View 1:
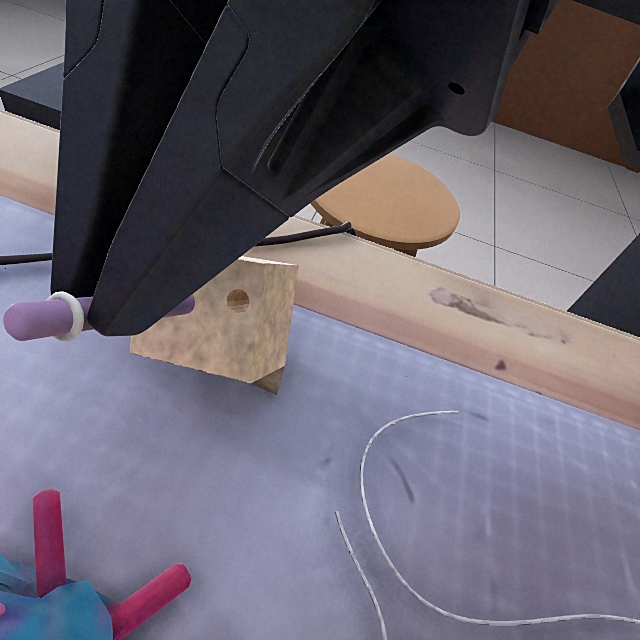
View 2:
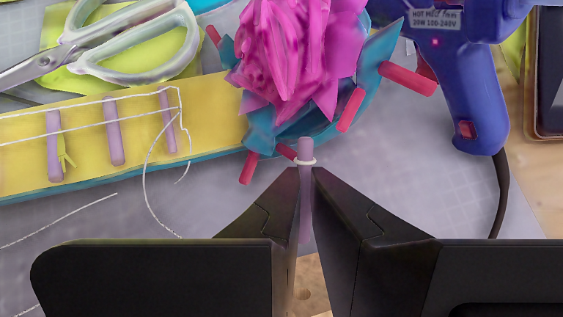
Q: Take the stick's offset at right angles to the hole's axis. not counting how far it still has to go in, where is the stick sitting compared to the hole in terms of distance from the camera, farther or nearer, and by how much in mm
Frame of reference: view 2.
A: nearer, 1.7 mm
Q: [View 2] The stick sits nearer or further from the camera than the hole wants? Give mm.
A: Nearer, 1.7 mm.
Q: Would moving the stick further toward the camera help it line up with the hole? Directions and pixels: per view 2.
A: No
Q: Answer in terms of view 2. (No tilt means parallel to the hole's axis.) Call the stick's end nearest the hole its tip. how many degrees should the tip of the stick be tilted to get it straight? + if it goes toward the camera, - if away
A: -2°
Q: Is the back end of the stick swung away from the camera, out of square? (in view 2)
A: Yes
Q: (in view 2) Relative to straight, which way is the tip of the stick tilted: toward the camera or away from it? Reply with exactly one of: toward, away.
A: toward
